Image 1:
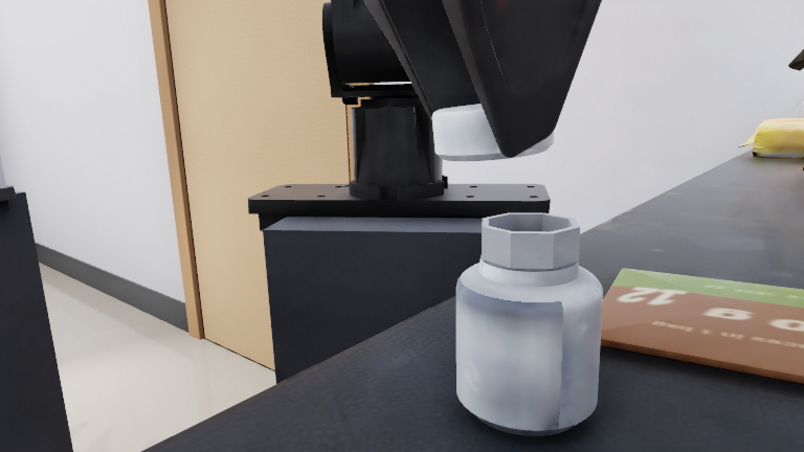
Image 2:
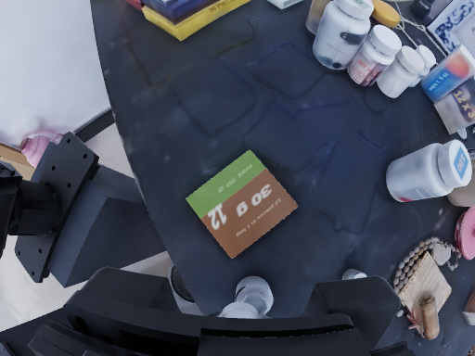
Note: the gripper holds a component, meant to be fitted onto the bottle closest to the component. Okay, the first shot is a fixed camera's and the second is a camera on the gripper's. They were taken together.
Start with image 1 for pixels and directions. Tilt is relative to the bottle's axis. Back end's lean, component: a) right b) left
b
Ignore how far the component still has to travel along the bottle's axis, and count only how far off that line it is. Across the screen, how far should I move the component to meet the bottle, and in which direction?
8.0 mm to the right
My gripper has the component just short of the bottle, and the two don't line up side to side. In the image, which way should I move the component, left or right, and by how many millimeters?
Right, 8.0 mm
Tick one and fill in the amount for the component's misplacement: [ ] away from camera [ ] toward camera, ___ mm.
Away from camera, 8.9 mm
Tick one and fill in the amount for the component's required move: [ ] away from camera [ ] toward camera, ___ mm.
Toward camera, 8.9 mm
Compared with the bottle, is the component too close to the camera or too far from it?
Too far
